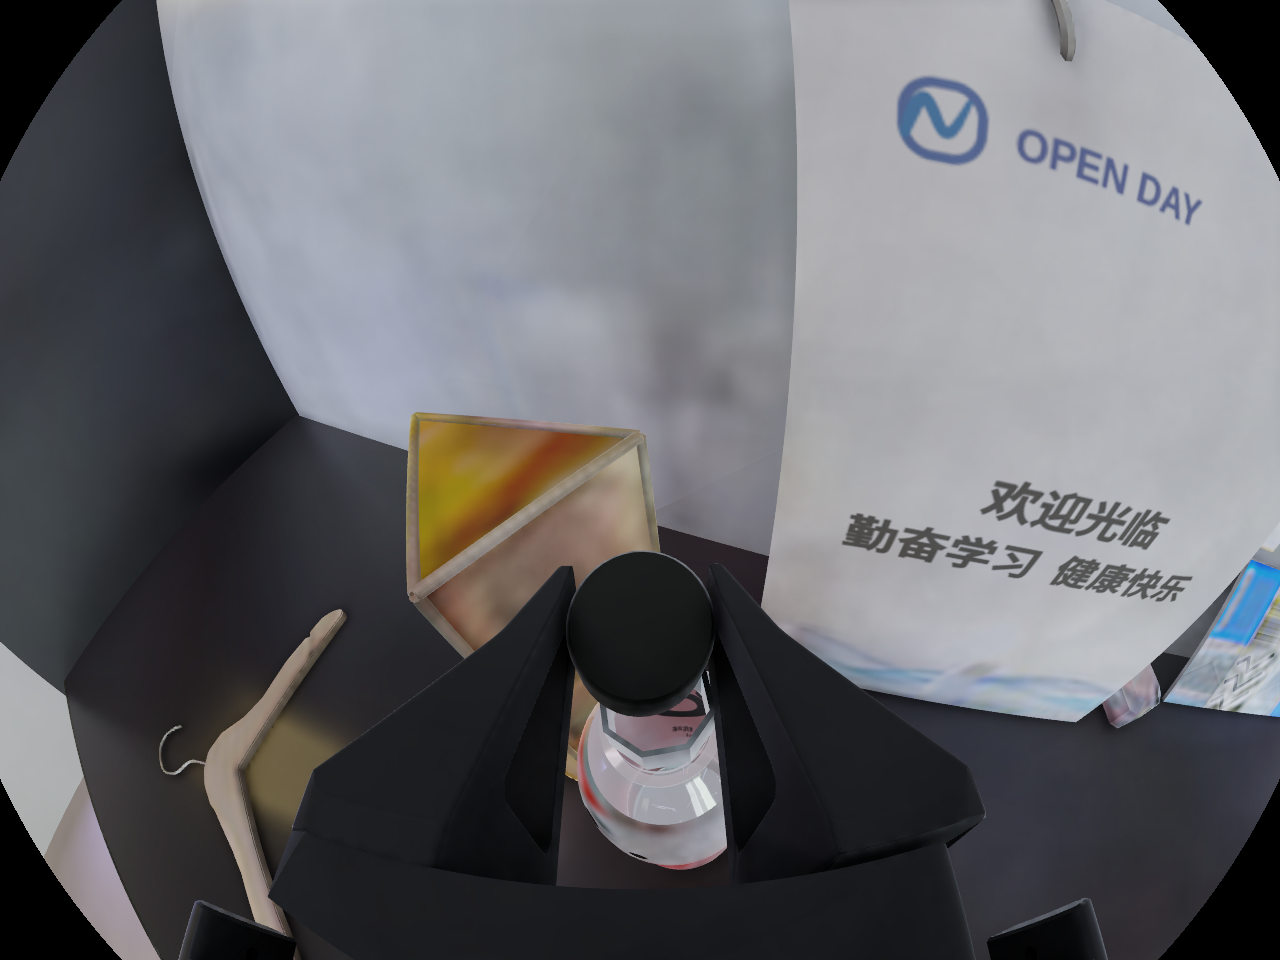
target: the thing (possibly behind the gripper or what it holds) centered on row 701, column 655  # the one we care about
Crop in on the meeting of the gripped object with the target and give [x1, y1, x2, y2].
[490, 470, 840, 820]
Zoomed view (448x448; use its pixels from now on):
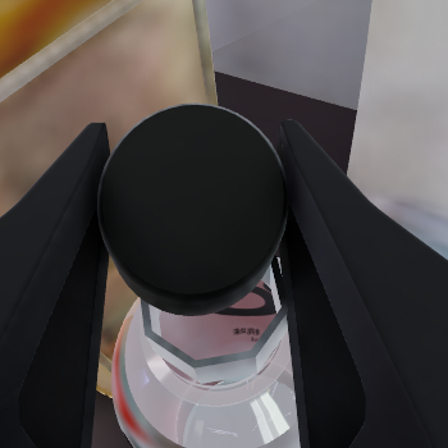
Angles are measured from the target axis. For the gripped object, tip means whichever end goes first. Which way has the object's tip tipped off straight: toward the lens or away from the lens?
Away from the lens, by 14°.
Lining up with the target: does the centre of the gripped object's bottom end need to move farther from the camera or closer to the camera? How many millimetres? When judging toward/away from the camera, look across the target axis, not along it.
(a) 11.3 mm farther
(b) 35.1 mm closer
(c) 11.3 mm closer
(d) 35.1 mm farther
c
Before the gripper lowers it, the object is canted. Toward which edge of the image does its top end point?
Right
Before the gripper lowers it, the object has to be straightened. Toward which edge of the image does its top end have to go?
Left
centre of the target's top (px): (212, 296)
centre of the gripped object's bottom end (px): (193, 223)
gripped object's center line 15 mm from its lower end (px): (193, 200)
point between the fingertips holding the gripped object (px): (193, 146)
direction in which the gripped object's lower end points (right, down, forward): [0.00, 0.55, 0.84]
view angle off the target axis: 21 degrees
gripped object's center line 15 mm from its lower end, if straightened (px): (182, 180)
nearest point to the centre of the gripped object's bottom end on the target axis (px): (208, 280)
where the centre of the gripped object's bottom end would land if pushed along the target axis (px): (197, 242)
